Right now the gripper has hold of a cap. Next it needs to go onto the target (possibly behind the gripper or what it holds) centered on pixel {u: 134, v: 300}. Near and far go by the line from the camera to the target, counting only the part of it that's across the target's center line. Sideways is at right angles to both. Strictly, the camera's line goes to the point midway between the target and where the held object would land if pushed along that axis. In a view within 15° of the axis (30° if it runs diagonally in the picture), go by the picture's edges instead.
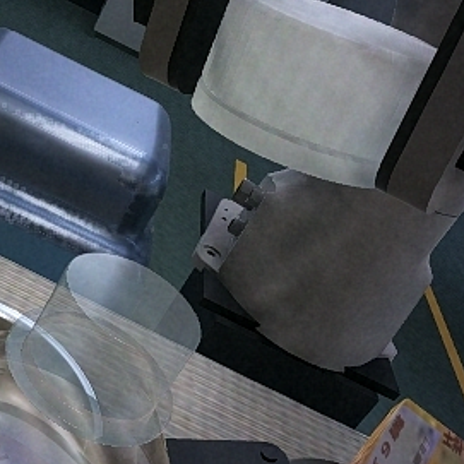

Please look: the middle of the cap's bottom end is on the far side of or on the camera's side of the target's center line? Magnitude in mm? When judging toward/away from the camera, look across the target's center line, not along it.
camera's side, 2.8 mm
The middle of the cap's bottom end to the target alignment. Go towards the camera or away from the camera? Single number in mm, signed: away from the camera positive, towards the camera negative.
2.8
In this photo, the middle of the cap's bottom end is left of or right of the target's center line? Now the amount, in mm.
right, 7.2 mm
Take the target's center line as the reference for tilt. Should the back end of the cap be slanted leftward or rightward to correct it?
It should be slanted rightward.
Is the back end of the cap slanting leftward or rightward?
It slants leftward.
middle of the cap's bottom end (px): (296, 136)
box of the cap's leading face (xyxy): [191, 91, 402, 190]
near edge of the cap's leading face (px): (281, 166)
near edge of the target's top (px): (110, 335)
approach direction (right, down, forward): [-0.42, 0.78, 0.46]
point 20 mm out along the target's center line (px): (194, 203)
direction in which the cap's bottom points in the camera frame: [-0.28, 0.85, 0.44]
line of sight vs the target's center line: 60°
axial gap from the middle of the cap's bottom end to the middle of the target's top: 37.5 mm
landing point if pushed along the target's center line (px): (167, 332)
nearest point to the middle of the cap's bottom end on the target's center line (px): (254, 106)
